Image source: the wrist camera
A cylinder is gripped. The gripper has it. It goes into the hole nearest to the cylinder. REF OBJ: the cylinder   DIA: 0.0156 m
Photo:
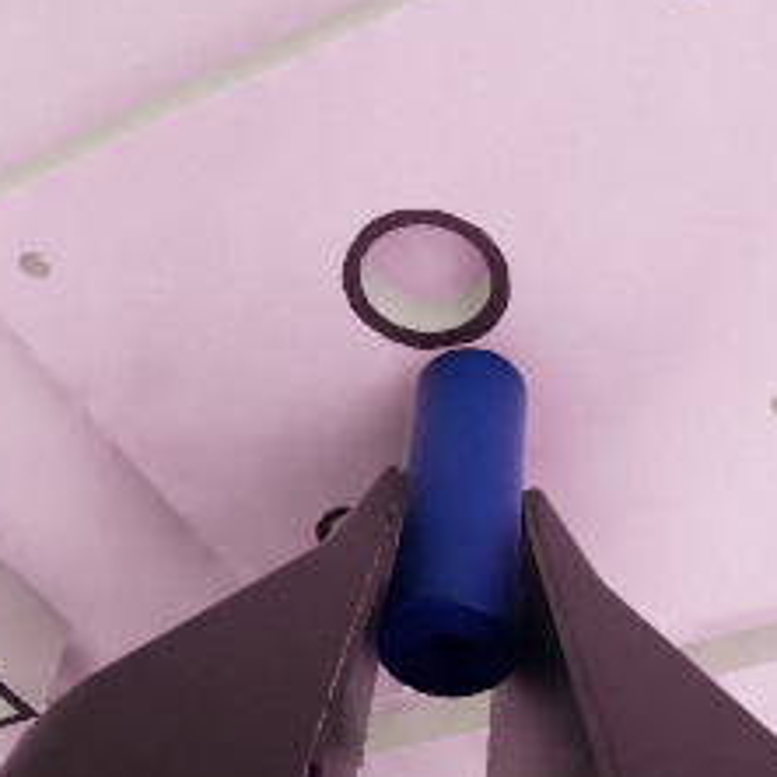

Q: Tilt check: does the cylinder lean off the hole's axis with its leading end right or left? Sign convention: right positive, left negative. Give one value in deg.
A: 0
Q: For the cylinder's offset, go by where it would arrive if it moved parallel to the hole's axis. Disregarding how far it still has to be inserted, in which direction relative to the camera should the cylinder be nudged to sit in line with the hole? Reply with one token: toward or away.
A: toward
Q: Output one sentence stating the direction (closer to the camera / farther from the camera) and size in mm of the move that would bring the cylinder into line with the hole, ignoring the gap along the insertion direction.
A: Move it 16 mm closer to the camera.
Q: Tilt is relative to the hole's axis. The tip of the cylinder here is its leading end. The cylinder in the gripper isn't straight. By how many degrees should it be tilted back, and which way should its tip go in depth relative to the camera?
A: 6°, tip toward the camera
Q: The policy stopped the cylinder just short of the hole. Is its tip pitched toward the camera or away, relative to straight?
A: Its tip is pitched away from the camera.
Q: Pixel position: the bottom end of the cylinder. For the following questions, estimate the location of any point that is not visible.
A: (470, 393)
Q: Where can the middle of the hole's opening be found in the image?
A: (425, 282)
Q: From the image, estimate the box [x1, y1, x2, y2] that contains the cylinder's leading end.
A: [414, 345, 527, 439]
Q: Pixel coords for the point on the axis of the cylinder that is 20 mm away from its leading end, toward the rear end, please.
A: (462, 483)
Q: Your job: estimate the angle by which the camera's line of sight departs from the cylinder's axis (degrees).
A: 34
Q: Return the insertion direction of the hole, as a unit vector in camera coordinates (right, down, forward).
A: [0.07, -0.70, 0.71]
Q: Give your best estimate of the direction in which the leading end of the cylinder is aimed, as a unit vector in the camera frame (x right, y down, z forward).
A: [0.06, -0.62, 0.78]
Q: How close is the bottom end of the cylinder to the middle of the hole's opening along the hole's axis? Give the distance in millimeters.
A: 2 mm
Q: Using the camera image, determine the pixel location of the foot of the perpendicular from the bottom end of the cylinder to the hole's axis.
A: (423, 289)
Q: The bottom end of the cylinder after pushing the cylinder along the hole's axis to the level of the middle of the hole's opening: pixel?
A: (471, 385)
